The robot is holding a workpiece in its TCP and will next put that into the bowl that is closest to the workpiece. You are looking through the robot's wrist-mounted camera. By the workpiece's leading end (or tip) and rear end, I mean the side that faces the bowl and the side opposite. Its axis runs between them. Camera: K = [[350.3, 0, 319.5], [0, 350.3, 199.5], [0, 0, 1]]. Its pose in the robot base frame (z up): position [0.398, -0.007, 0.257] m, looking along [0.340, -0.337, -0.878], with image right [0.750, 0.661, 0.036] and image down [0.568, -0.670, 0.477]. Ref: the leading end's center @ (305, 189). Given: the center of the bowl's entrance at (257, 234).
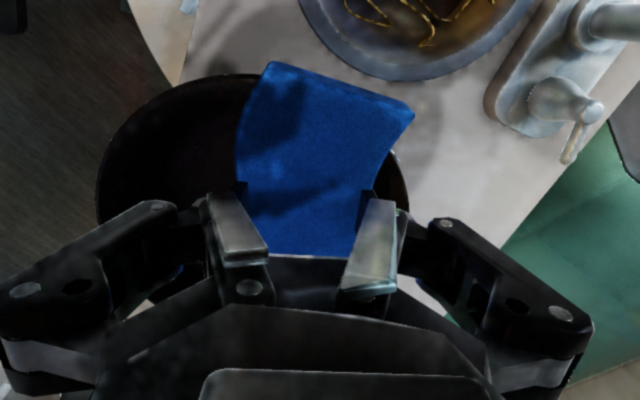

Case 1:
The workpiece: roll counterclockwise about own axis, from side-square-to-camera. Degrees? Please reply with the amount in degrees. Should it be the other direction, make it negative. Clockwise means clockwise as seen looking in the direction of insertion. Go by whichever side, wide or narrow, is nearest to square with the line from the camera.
-11
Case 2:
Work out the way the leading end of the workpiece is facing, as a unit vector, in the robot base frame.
[-0.02, 0.03, -1.00]
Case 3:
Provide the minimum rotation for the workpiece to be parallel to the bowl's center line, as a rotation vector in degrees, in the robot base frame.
[-2, -1, 0]
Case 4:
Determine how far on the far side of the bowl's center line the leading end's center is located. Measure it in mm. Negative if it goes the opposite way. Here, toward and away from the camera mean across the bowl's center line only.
-34.7
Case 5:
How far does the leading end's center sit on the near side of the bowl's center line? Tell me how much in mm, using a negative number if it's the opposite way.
34.7
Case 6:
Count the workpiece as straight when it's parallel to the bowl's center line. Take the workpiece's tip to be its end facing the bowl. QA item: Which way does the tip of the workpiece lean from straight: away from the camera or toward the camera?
The tip leans 2° toward the camera.
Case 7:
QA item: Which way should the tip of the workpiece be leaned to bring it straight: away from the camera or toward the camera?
The tip should be leaned 2° away from the camera.
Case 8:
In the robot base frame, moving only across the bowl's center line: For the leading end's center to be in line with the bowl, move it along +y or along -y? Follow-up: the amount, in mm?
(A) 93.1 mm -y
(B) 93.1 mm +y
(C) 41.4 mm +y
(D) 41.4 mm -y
D
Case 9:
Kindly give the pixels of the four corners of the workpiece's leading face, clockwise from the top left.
(249, 56), (409, 92), (344, 281), (226, 264)
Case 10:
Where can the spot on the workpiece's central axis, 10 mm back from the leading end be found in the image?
(305, 199)
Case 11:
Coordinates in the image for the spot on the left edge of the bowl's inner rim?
(99, 216)
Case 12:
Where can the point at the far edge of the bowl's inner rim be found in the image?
(247, 337)
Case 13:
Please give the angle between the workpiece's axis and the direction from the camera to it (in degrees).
29°
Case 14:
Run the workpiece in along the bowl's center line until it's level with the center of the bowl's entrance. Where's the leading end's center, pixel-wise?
(305, 184)
